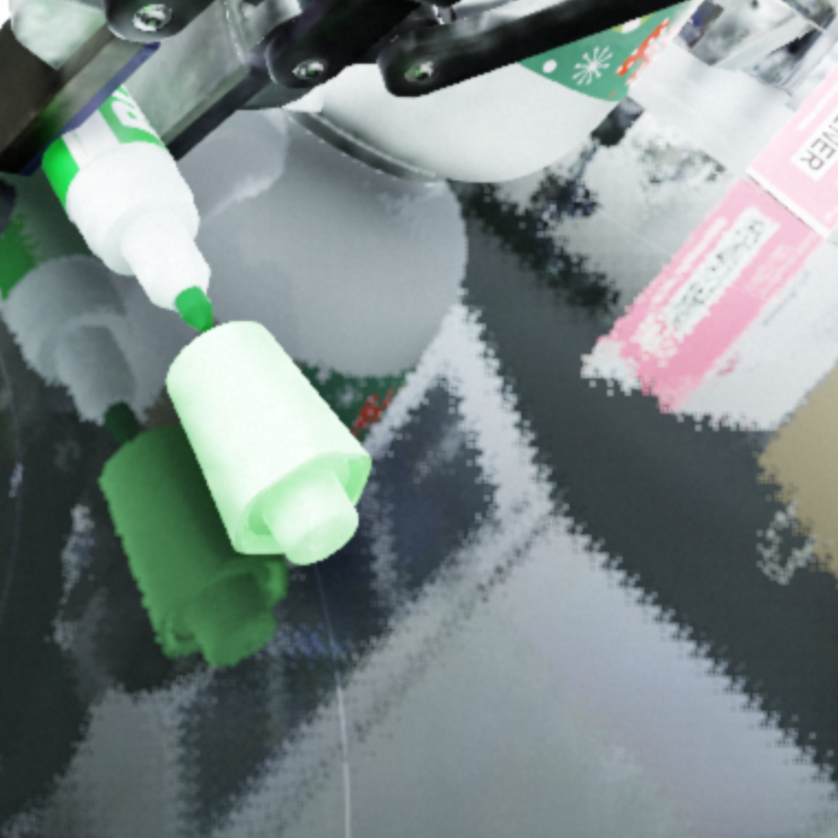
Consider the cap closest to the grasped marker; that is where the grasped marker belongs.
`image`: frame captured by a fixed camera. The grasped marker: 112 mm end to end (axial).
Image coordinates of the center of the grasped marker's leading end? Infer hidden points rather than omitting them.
(207, 328)
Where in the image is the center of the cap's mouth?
(219, 363)
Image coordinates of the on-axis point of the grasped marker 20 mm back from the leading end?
(148, 232)
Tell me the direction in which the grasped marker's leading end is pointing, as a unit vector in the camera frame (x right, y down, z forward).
[0.47, 0.60, -0.64]
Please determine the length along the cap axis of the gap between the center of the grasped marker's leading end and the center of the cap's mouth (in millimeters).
4.9
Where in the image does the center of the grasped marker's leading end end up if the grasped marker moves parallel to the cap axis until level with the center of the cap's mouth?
(223, 354)
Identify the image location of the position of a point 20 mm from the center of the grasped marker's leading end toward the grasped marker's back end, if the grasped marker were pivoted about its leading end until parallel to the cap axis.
(149, 233)
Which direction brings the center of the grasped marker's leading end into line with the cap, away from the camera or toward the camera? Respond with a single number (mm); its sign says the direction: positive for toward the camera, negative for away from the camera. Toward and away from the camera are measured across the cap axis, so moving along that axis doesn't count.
-1.2
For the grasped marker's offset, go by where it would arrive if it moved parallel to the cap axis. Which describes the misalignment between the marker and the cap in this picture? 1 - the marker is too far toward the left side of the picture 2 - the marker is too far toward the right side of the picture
2
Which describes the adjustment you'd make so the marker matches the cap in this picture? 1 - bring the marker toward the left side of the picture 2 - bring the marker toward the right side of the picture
1
